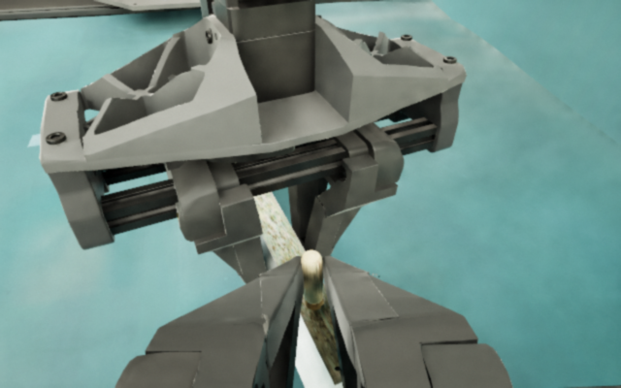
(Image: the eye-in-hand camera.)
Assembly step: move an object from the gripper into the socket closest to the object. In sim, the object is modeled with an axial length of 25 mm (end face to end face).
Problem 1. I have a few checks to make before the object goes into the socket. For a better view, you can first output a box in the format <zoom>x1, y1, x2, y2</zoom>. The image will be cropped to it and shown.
<zoom>270, 230, 370, 330</zoom>
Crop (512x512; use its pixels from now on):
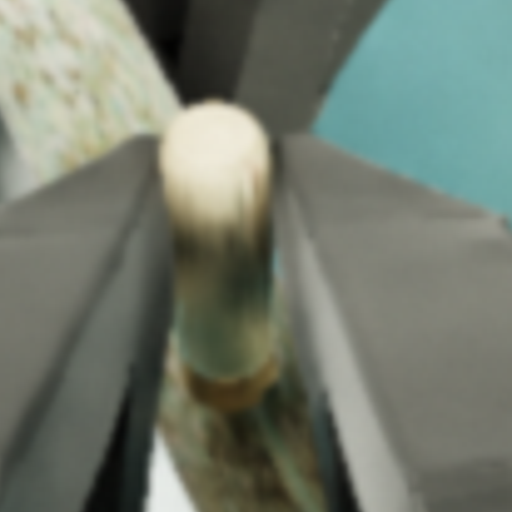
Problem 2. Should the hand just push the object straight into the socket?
No. Swing the object's rear end 4 degrees right and 4 degrees to the near side, pivoting on its lower end. Move the object 2.5 mm to the far side. Then slide it straight in.
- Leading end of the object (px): (226, 351)
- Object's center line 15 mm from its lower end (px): (218, 221)
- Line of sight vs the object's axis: 39 degrees
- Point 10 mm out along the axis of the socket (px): (232, 293)
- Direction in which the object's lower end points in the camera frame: [0.05, 0.80, 0.60]
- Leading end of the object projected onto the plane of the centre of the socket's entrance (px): (224, 392)
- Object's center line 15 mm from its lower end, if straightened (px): (231, 233)
